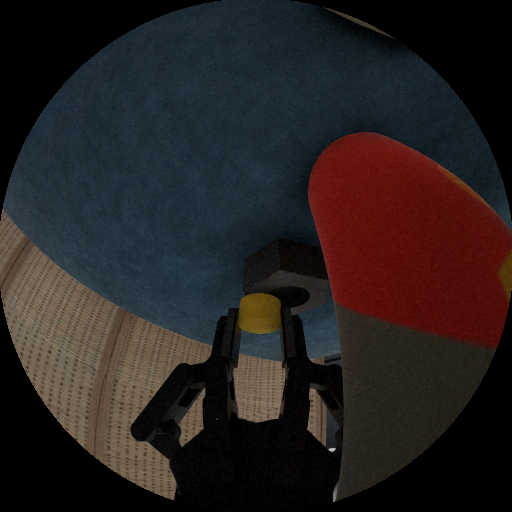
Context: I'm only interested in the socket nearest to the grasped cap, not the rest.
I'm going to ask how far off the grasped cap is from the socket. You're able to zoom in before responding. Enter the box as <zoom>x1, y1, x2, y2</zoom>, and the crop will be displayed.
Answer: <zoom>180, 200, 350, 370</zoom>
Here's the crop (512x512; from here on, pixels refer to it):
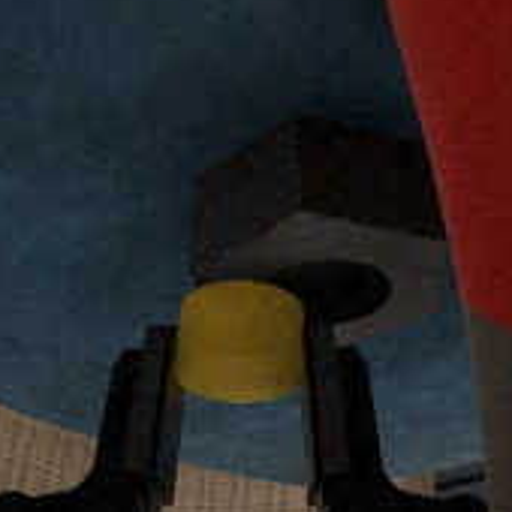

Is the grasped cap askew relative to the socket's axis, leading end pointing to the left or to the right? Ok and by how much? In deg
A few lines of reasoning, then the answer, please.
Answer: Leading end at (242, 311)
10 mm back along its center line: (240, 349)
If it were straight, that would be at (240, 349)
The difference has a component of 0.2 px to the right
At about 4.32 px/mm, that's 0.2 / 4.32 = 0.0 mm
Its tail end leans asin(0.0 / 10) = 0° that way
So: 0°

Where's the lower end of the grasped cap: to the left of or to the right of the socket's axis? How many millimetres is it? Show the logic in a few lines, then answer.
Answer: Leading end at (242, 311), socket at (325, 296)
Gap along the axis ≈ 1.0 mm
Pushed straight in, it lands at (242, 308)
Its miss has a component of 82.9 px to the left
Scale that way ≈ 4.22 px/mm
Offset = 82.9 / 4.22 = 19.6 mm
So: 19.6 mm left

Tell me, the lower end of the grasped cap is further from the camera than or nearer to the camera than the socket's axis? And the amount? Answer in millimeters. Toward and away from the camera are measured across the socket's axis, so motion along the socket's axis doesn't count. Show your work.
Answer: Leading end at (242, 311), socket at (325, 296)
Gap along the axis ≈ 1.0 mm
Pushed straight in, it lands at (242, 308)
Its miss has a component of 10.6 px further from the camera
Scale that way ≈ 1.99 px/mm
Offset = 10.6 / 1.99 = 5.3 mm
So: 5.3 mm further
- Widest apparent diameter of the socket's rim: 134 px
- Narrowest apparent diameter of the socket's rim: 65 px
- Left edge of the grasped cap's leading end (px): (181, 311)
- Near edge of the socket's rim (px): (329, 259)
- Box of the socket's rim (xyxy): [257, 259, 391, 325]
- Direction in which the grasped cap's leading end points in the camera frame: [0.05, -0.72, 0.69]
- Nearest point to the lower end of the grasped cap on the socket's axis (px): (325, 300)
